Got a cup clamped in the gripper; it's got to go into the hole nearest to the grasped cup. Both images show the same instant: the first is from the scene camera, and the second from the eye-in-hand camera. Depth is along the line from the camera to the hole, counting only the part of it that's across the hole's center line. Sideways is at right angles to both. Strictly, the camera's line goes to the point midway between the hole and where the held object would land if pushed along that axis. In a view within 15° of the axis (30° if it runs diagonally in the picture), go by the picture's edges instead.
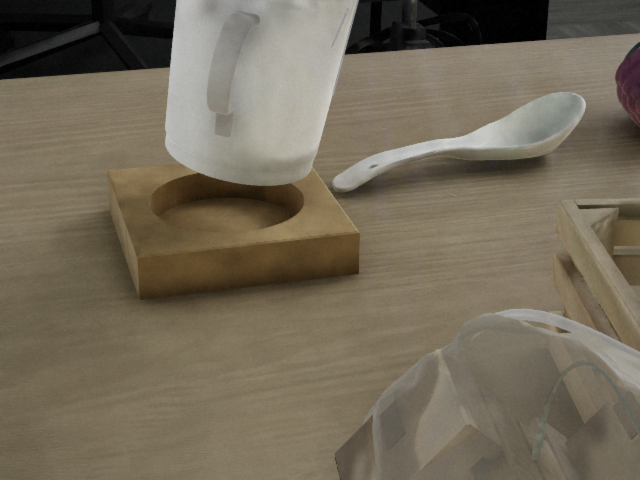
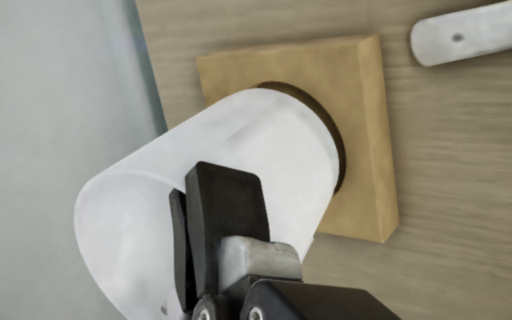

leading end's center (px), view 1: (238, 153)
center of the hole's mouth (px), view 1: (227, 200)
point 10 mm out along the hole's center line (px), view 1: (226, 178)
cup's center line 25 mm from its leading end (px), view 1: (248, 100)
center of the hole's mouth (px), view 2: (283, 147)
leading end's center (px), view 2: (270, 155)
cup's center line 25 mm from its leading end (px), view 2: (245, 181)
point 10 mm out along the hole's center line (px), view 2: (272, 155)
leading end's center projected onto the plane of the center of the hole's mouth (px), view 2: (293, 139)
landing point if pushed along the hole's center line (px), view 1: (239, 194)

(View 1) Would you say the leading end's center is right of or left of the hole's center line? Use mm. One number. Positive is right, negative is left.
+5.5

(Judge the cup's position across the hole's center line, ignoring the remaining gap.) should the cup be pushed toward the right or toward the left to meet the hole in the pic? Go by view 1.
toward the left

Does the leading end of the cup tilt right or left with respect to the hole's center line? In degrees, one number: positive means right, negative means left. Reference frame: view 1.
-10

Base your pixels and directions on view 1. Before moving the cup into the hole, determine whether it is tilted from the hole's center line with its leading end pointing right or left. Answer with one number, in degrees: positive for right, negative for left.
-10

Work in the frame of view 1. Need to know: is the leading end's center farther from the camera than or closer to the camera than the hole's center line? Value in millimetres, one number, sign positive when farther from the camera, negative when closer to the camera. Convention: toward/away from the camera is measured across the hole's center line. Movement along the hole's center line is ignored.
+5.5

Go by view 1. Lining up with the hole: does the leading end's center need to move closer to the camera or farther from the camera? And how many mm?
5.5 mm closer
